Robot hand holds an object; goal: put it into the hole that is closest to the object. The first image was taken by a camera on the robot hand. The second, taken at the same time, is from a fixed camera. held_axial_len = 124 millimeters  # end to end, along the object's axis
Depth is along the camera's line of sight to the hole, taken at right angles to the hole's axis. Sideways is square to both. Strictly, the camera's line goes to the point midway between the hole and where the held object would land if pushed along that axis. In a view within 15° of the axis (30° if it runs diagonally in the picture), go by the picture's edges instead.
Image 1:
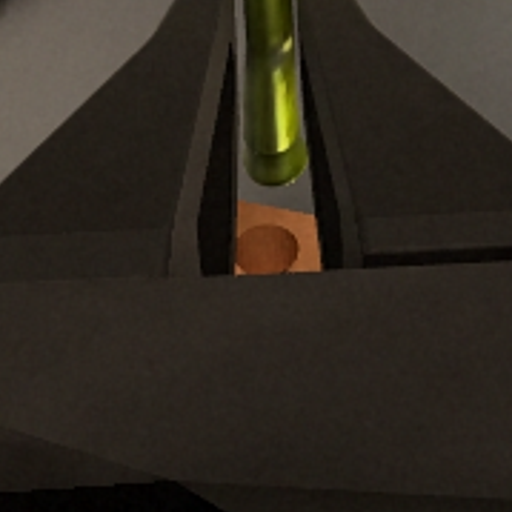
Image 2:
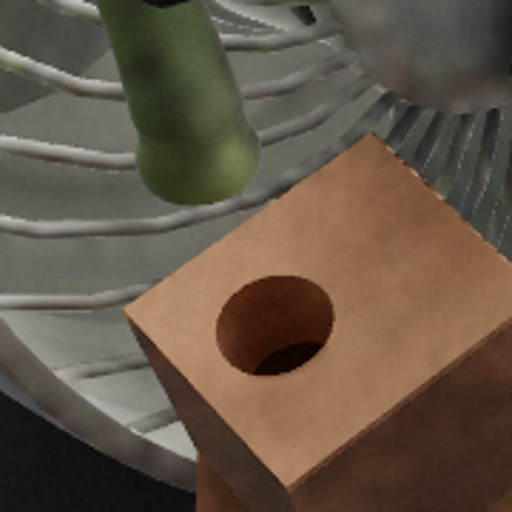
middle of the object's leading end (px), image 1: (274, 165)
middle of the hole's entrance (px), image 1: (265, 249)
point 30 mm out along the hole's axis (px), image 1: (254, 121)
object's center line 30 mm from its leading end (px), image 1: (263, 30)
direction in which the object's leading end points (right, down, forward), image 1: [0.06, 0.73, 0.68]
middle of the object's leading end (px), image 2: (205, 171)
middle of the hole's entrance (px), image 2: (275, 325)
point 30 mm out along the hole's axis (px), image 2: (197, 139)
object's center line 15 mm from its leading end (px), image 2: (171, 52)
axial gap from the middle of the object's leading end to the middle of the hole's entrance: 21.7 mm
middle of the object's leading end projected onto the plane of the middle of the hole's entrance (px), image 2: (261, 301)
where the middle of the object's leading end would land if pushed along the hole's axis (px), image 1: (281, 255)
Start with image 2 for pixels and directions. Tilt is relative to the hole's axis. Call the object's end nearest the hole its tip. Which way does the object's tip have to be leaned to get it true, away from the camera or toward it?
Away
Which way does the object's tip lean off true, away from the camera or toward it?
Toward
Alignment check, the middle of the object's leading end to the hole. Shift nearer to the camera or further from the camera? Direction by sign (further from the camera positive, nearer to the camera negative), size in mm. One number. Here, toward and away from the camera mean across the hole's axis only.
-3.2
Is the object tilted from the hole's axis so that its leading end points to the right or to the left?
left
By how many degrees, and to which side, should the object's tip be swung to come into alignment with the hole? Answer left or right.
5 degrees, right
